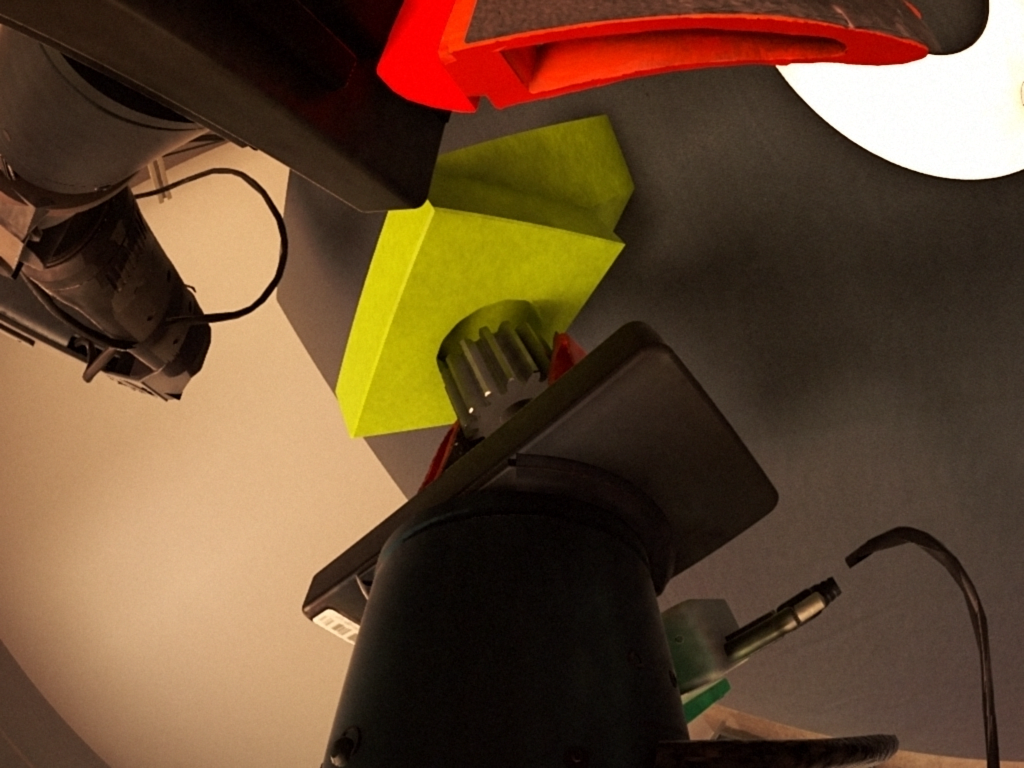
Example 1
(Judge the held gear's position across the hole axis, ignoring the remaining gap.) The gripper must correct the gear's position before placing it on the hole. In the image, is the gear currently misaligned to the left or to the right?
To the left
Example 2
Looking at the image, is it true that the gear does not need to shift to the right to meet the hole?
No
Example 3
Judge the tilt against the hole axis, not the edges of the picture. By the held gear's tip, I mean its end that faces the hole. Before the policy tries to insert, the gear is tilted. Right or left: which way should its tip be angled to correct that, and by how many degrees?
Left, 2.2 degrees
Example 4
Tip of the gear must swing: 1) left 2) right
1
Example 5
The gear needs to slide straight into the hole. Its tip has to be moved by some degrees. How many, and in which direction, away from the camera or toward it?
6.0 degrees, toward the camera.
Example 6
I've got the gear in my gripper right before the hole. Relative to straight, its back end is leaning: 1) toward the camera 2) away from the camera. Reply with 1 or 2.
1
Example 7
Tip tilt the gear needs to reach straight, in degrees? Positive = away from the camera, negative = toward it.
-6.0°
